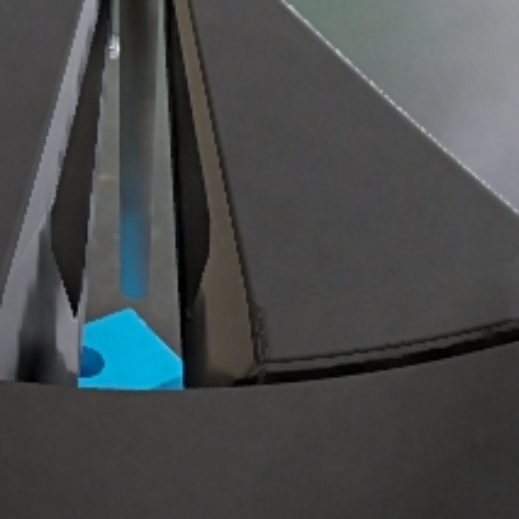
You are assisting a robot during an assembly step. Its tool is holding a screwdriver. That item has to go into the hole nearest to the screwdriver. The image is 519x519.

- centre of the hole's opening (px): [82, 361]
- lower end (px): [134, 289]
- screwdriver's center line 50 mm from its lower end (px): [136, 158]
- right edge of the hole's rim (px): [104, 366]
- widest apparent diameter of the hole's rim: 45 px
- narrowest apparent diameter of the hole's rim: 31 px
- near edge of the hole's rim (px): [77, 376]
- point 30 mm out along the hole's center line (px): [101, 292]
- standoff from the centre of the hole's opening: 23.5 mm
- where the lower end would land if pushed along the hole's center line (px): [118, 343]
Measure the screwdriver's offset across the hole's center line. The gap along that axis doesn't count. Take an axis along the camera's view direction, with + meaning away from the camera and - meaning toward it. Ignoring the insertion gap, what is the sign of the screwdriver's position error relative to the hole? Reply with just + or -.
+
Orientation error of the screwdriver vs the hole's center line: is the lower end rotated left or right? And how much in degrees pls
right, 8 degrees
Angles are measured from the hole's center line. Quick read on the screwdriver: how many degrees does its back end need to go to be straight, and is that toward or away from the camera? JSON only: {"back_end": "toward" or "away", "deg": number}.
{"back_end": "away", "deg": 10}
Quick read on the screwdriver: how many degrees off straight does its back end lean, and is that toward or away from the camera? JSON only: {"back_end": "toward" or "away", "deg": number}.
{"back_end": "toward", "deg": 10}
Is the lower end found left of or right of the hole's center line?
right
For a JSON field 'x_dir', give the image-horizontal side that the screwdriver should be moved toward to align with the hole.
left
